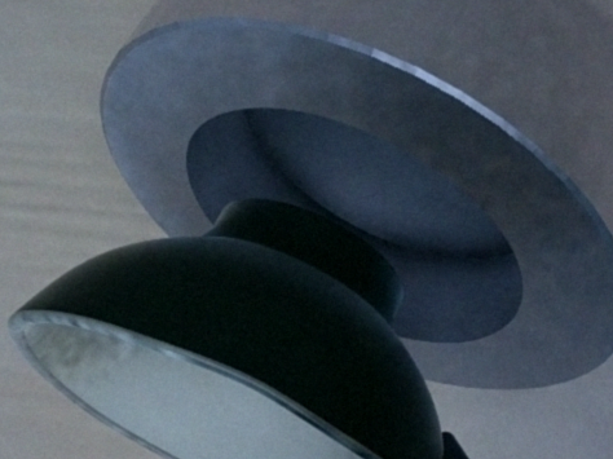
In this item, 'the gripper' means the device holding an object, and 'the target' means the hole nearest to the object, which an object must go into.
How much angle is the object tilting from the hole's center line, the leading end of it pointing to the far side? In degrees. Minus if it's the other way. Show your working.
If it were straight, the object would be seen about 64° from end-on
It's seen about 67° from end-on
Its rear end leans 67 - 64 = 3° to the far side, so its leading end points to the near side
Final answer: -3

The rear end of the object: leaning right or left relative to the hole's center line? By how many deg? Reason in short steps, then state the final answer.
Leading end at [310, 259]
30 mm back along its center line: [232, 415]
If it were straight, that would be at [228, 410]
The difference has a component of 6.0 px right
At about 6.38 px/mm, that's 6.0 / 6.38 = 0.9 mm
Its rear end leans asin(0.9 / 30) = 2° that way, so its leading end points left
Final answer: 2° right

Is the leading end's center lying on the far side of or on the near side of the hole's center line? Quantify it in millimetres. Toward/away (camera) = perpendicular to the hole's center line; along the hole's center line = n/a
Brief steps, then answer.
Leading end at [310, 259], hole at [347, 238]
Gap along the axis ≈ 9.3 mm
Pushed straight in, it lands at [333, 216]
Its miss has a component of 12.5 px to the near side
Scale that way ≈ 2.75 px/mm
Offset = 12.5 / 2.75 = 4.5 mm
Final answer: 4.5 mm to the near side
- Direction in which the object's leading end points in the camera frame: [0.40, -0.83, 0.39]
